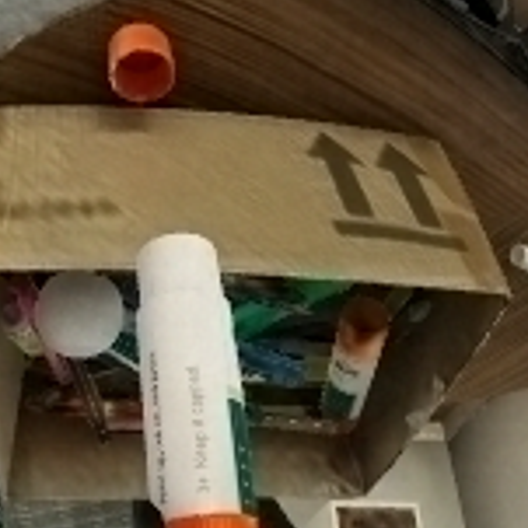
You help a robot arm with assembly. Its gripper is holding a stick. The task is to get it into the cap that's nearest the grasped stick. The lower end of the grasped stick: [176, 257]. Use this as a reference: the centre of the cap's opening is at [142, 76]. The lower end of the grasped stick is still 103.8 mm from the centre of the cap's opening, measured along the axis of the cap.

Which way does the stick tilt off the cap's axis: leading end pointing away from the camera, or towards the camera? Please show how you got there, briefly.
If it were straight, the stick would be seen about 46° from end-on
It's seen about 55° from end-on
Its back end leans 55 - 46 = 9° away from the camera, so its leading end points towards the camera
So: towards

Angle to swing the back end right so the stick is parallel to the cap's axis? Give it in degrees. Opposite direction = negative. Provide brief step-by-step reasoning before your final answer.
Leading end at [176, 257]
50 mm back along its center line: [194, 414]
If it were straight, that would be at [192, 401]
The difference has a component of 1.3 px right
At about 3.9 px/mm, that's 1.3 / 3.9 = 0.3 mm
Its back end leans asin(0.3 / 50) = 0° that way
So: 0
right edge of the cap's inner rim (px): [172, 72]
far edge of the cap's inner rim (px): [146, 100]
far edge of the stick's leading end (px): [178, 279]
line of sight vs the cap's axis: 30 degrees
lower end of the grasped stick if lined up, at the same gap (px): [163, 254]
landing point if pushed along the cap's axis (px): [152, 78]
